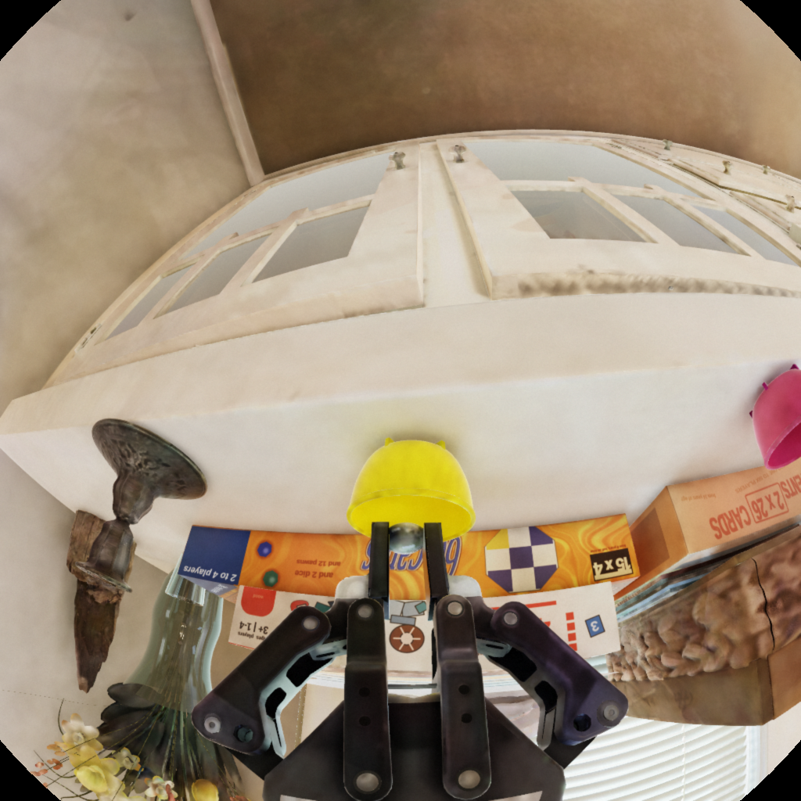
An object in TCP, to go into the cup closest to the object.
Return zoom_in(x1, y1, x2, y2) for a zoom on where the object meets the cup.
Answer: zoom_in(290, 400, 560, 670)
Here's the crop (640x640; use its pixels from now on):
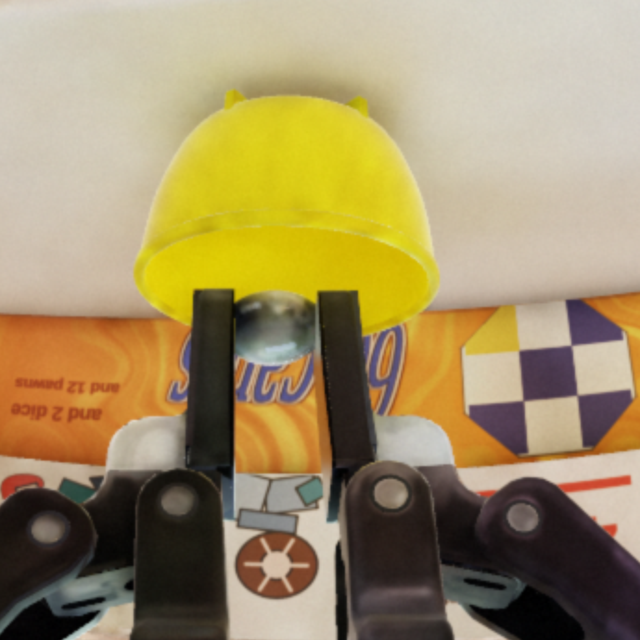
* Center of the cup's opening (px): (286, 292)
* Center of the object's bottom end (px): (272, 314)
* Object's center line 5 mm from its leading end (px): (273, 334)
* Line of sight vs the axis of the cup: 66°
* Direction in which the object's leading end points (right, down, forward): [-0.02, -0.48, 0.88]
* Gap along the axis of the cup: 5.0 mm
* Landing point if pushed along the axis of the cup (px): (273, 291)
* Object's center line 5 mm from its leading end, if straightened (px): (271, 339)
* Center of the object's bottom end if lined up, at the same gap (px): (285, 315)

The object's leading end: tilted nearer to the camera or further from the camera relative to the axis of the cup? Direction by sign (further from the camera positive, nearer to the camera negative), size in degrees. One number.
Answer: +18

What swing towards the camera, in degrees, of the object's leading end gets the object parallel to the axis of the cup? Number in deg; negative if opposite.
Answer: +18
